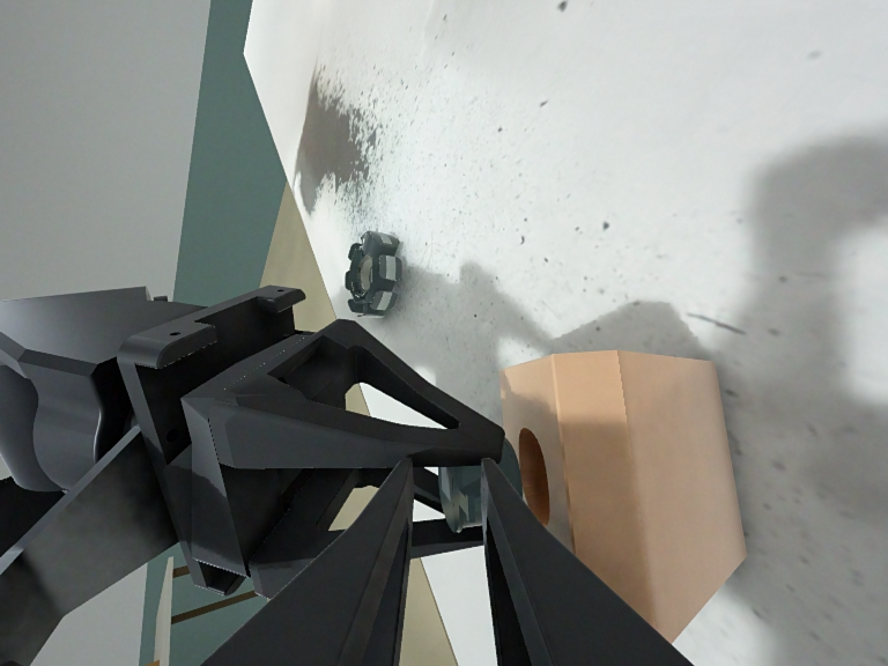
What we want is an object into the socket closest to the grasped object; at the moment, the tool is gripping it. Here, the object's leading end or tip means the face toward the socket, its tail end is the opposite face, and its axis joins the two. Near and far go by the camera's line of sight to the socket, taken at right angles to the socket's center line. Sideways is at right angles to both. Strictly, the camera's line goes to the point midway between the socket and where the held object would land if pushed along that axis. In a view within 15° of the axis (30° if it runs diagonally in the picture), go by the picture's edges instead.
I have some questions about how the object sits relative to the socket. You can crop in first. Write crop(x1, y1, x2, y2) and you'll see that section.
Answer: crop(390, 410, 560, 580)
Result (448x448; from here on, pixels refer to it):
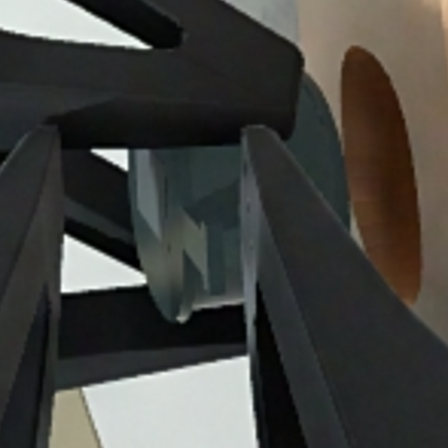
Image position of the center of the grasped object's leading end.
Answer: (299, 171)
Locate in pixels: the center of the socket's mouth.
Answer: (375, 166)
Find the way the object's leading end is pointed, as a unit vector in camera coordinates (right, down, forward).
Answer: [0.98, -0.02, 0.21]
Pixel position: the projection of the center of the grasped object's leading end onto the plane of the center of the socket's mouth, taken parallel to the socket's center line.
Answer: (360, 167)
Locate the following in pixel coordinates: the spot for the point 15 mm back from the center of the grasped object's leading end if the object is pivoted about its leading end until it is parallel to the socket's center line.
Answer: (187, 180)
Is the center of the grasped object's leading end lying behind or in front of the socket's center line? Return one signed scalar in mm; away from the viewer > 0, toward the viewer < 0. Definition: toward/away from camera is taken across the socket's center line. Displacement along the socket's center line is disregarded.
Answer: 8
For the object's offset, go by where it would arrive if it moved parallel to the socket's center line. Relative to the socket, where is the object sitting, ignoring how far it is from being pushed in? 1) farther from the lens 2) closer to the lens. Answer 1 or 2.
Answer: 1
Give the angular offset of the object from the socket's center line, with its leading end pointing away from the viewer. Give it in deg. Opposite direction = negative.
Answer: 10
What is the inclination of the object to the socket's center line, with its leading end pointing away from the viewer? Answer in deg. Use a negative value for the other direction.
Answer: 10
